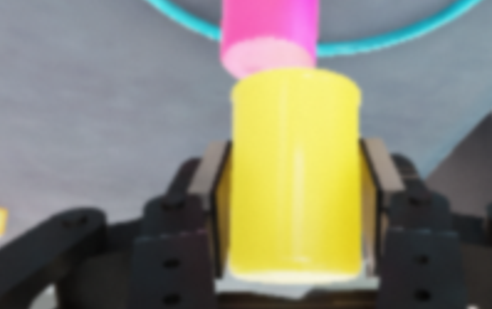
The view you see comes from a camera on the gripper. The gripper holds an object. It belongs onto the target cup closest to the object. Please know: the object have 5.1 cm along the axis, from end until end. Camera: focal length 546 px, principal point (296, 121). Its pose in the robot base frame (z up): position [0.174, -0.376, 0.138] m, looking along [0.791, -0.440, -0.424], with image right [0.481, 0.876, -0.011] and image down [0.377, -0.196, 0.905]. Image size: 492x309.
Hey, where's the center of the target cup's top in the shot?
(268, 65)
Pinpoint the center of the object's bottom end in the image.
(295, 96)
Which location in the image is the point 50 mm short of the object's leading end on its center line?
(295, 272)
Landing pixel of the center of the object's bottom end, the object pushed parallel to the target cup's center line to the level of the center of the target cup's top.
(296, 68)
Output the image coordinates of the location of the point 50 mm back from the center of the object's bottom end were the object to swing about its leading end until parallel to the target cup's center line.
(293, 270)
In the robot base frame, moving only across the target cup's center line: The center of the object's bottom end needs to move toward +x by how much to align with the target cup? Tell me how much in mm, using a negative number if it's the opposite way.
-5.4
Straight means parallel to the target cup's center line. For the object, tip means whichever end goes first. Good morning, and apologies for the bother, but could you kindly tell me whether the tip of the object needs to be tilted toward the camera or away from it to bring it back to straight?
Away
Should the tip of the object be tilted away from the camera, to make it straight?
Yes
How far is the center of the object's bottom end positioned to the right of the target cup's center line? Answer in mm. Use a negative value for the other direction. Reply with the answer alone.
+8.3
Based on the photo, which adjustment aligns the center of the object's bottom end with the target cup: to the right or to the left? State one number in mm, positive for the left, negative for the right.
+8.3
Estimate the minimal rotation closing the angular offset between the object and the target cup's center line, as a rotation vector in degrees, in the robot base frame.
[-2, -4, 0]
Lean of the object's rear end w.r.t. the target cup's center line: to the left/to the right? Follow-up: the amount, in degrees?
right, 1°
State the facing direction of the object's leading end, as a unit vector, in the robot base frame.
[-0.06, 0.03, -1.00]
